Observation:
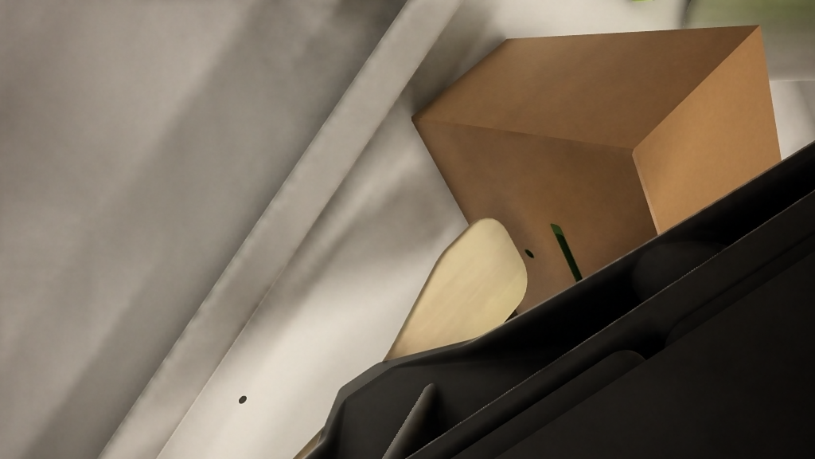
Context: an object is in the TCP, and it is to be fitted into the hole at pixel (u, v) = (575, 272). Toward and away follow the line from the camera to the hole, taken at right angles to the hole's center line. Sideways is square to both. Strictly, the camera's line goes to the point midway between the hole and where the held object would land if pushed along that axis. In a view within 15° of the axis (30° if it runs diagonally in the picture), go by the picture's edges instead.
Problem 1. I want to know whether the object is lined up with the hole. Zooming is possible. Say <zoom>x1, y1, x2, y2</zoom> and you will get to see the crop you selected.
<zoom>330, 90, 620, 380</zoom>
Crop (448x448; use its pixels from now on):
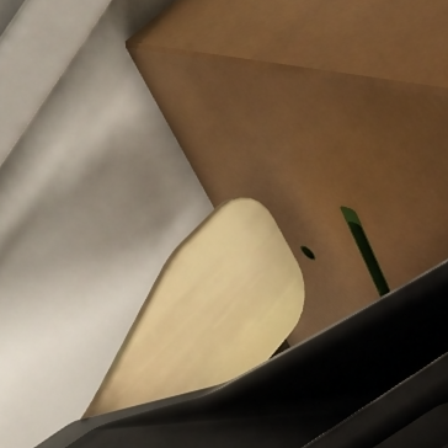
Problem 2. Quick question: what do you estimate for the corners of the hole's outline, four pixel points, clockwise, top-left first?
(346, 220), (360, 224), (409, 337), (397, 331)
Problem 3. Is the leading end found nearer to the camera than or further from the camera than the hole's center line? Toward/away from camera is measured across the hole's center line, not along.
Further
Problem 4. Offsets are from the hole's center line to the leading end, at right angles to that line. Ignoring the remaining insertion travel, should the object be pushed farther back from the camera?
No.
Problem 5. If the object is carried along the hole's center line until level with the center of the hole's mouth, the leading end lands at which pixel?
(304, 218)
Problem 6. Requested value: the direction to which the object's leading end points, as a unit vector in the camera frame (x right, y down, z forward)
[0.64, -0.58, 0.51]
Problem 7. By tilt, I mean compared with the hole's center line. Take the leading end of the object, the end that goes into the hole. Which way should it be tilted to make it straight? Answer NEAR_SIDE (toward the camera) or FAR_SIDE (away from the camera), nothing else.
NEAR_SIDE
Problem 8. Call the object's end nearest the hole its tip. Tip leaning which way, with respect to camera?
Away from the camera.
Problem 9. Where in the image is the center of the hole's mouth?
(379, 281)
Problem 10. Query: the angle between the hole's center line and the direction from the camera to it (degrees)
65
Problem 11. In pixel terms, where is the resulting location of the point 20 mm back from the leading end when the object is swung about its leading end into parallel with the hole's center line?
(207, 312)
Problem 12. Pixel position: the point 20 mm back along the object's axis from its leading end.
(220, 308)
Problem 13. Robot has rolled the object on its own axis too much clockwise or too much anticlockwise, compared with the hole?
anticlockwise
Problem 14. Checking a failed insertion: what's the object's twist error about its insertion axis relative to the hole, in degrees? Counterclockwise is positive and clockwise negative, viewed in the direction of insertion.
11°
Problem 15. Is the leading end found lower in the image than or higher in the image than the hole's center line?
Higher
